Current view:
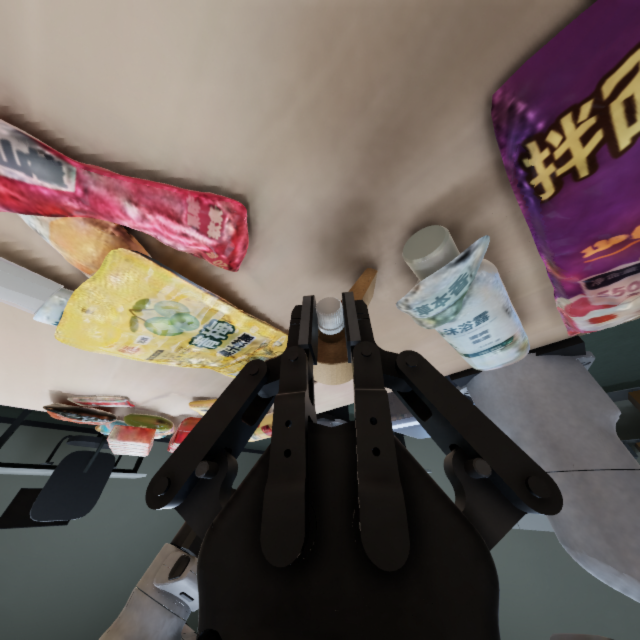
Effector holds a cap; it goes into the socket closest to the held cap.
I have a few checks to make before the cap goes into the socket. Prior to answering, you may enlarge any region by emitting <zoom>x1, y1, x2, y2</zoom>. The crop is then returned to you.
<zoom>280, 270, 380, 370</zoom>
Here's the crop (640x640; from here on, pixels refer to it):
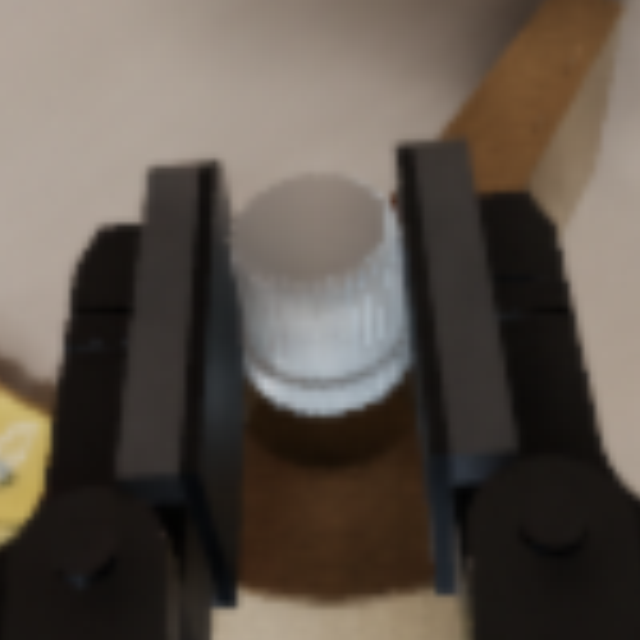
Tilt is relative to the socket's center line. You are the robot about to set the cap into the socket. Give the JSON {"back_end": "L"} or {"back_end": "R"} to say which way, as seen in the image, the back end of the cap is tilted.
{"back_end": "L"}
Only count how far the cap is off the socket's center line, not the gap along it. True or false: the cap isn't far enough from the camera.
True
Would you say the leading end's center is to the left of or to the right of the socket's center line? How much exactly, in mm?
Right, 0.1 mm
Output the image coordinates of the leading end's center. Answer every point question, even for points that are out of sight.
(329, 348)
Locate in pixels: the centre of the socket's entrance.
(329, 388)
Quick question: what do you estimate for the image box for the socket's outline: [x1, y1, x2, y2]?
[235, 315, 424, 469]
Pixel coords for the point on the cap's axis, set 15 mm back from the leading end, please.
(316, 246)
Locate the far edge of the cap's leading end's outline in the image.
(327, 283)
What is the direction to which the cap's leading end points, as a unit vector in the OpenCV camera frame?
[0.12, 0.66, 0.74]
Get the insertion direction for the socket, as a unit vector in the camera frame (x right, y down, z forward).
[0.06, 0.64, 0.77]
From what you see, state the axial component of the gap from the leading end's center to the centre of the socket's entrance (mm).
15.3 mm
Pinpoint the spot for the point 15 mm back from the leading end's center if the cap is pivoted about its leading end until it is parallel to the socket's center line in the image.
(326, 249)
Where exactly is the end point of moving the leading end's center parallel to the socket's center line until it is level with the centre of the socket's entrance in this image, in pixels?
(331, 433)
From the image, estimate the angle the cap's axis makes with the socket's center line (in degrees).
4°
